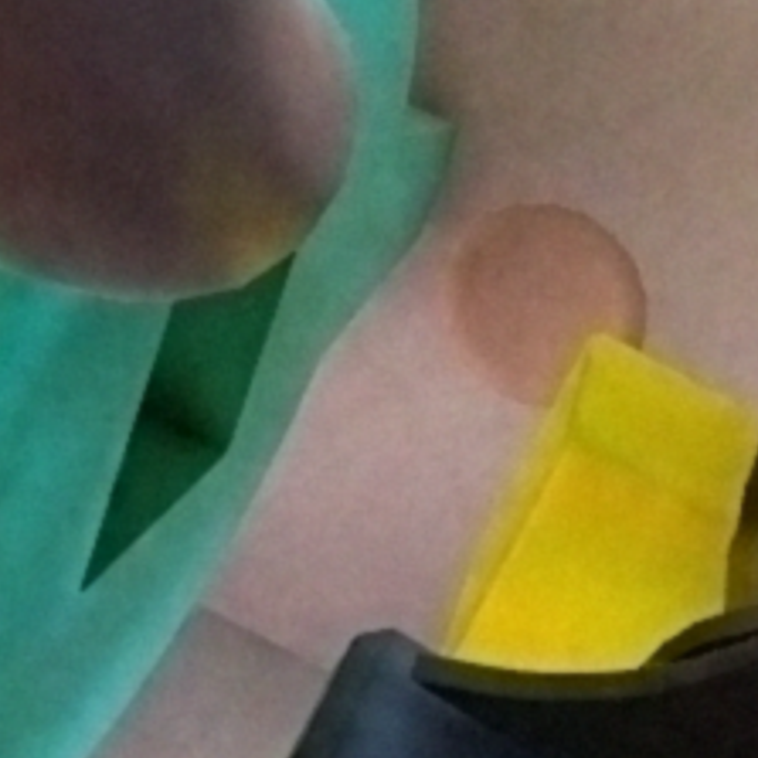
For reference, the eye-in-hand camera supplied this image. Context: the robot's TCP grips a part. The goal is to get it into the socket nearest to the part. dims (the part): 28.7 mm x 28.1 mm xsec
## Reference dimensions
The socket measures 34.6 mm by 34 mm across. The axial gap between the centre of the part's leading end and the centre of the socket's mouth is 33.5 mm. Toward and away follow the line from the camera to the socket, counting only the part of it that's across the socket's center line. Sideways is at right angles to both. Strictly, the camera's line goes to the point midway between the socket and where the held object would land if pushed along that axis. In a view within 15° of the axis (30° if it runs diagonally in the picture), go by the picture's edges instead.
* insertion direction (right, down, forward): [-0.90, -0.36, 0.23]
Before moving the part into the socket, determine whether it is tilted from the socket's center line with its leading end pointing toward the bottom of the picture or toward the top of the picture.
up
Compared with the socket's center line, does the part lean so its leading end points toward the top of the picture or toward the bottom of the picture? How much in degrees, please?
up, 3 degrees
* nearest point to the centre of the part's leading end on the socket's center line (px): (508, 519)
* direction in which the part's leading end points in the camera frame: [-0.88, -0.45, 0.13]
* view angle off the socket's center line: 75 degrees
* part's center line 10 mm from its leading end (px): (609, 553)
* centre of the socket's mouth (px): (208, 373)
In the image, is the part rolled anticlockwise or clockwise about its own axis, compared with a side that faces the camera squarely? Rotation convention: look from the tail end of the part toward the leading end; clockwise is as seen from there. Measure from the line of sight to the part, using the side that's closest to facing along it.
anticlockwise
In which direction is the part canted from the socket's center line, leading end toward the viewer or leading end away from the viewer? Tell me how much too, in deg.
toward, 7 degrees
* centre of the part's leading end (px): (514, 500)
